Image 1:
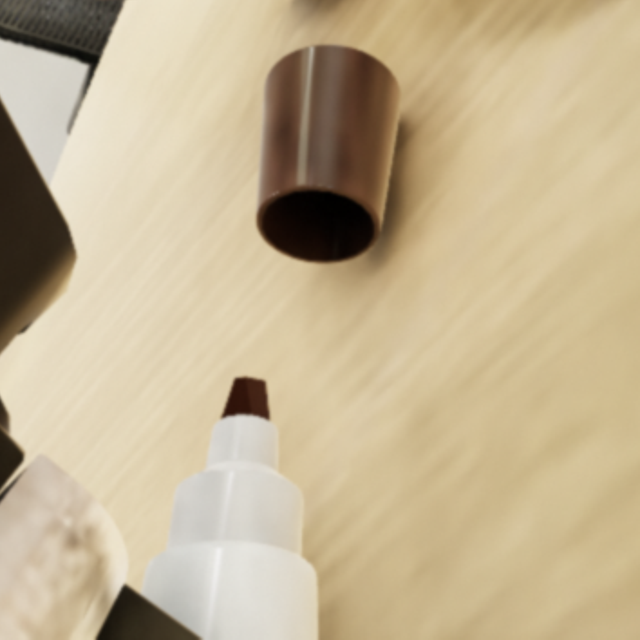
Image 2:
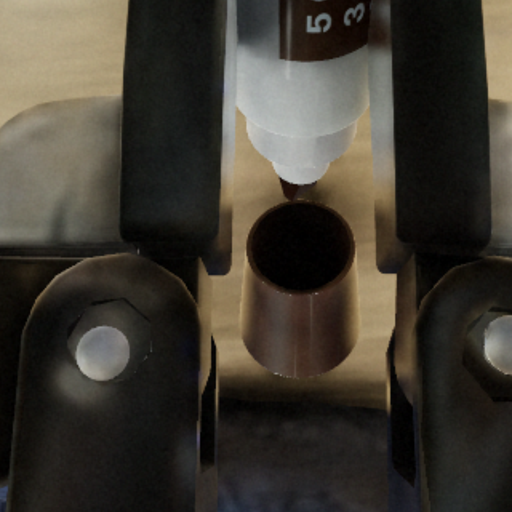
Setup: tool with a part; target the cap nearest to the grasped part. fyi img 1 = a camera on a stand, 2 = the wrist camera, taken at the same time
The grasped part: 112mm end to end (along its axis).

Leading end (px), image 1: [253, 373]
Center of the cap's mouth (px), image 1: [318, 227]
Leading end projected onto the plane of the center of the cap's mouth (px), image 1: [277, 209]
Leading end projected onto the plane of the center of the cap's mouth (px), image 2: [301, 282]
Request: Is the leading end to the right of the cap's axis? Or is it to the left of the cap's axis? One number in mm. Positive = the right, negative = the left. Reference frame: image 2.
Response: 0.2
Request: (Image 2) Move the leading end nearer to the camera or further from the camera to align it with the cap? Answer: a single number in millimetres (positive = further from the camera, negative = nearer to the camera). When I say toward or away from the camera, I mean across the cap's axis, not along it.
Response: 5.7
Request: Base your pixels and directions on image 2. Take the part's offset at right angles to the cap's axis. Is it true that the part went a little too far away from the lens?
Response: No
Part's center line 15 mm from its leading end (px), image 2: [304, 112]
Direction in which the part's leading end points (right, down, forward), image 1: [0.00, -0.74, 0.67]
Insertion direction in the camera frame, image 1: [0.04, -0.72, 0.70]
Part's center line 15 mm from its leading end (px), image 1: [240, 513]
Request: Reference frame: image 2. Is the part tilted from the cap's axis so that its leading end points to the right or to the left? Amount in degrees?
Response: 0°
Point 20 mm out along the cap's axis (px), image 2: [301, 164]
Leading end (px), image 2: [302, 192]
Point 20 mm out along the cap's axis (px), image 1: [302, 370]
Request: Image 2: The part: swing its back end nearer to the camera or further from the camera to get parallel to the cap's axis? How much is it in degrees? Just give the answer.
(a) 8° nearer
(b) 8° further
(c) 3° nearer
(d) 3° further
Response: c
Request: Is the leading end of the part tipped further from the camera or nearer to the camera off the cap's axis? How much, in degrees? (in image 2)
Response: 3° nearer
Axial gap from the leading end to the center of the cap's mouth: 22.5 mm
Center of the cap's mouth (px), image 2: [300, 245]
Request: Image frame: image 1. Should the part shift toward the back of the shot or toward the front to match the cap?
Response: Toward the back
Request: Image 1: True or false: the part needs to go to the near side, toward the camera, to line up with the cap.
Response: False
